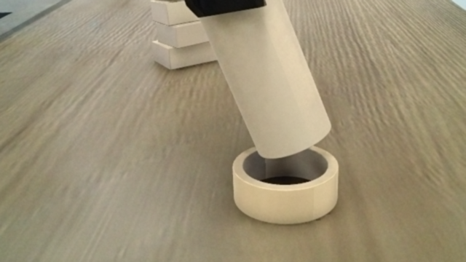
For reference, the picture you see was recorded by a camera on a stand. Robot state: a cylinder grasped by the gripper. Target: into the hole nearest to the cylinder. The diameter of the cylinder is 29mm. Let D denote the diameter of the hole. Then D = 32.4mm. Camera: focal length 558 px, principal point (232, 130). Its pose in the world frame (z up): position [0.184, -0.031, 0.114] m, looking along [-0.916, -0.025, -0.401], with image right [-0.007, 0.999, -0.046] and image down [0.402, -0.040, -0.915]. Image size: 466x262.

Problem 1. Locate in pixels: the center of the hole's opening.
(285, 163)
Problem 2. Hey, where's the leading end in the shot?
(294, 139)
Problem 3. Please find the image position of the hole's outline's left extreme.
(242, 163)
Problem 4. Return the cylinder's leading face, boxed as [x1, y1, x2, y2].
[258, 120, 331, 159]
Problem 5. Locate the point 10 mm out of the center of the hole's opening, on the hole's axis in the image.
(284, 140)
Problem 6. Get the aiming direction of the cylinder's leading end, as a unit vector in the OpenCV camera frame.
[0.39, 0.87, 0.29]
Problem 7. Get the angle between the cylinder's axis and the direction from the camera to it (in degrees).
70°
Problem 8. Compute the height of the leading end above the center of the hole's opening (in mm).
11.6 mm
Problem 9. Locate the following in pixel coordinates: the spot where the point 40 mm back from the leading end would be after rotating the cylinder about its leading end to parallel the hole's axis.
(294, 34)
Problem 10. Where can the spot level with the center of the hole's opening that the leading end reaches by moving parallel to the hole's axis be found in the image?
(294, 166)
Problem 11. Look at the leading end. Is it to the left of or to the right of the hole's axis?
right
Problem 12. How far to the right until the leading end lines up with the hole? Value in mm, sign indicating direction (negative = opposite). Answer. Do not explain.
-3.7
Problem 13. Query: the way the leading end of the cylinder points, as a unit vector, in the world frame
[0.08, 0.35, -0.93]
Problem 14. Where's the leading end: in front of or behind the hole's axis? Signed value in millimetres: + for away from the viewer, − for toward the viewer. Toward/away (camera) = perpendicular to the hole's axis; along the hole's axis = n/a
-2.2
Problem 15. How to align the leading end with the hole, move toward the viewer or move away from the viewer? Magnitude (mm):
away, 2.2 mm
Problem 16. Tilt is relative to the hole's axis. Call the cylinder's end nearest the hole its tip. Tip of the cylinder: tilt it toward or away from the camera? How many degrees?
Away, 3°
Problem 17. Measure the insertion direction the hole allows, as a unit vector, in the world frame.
[0.00, 0.00, -1.00]
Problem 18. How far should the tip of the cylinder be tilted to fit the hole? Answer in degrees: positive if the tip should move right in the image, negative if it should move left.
-21°
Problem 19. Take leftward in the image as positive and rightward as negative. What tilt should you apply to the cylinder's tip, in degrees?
21°
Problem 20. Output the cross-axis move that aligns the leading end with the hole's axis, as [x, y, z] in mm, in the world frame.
[-2.5, -3.5, 0.0]
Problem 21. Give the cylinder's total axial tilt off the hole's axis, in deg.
21°
